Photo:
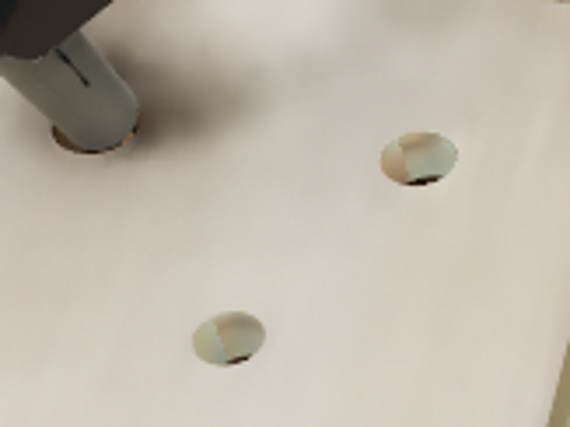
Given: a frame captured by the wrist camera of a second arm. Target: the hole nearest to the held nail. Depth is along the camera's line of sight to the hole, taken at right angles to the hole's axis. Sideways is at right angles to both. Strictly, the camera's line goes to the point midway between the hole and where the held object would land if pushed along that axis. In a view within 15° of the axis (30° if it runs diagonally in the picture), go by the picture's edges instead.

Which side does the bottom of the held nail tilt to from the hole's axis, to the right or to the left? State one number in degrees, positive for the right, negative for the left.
14

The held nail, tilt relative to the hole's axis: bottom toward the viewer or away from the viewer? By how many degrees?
14° away

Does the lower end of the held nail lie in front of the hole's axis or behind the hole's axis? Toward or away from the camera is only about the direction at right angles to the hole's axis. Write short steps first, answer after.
Bottom at (101, 115), hole at (96, 122)
Gap along the axis ≈ 4.5 mm
Pushed straight in, it lands at (109, 134)
Its miss has a component of 15.4 px toward the viewer
Scale that way ≈ 3.8 px/mm
Offset = 15.4 / 3.8 = 4.1 mm
=> In front

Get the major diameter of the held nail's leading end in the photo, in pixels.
79

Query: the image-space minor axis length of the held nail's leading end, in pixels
68

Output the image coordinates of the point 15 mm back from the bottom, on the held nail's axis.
(61, 73)

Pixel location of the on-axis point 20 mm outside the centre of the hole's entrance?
(59, 36)

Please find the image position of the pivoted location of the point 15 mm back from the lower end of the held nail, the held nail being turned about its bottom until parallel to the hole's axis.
(74, 51)

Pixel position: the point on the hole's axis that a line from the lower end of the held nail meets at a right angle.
(88, 104)

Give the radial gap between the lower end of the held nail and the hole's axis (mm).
4.3

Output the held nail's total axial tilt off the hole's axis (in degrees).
20
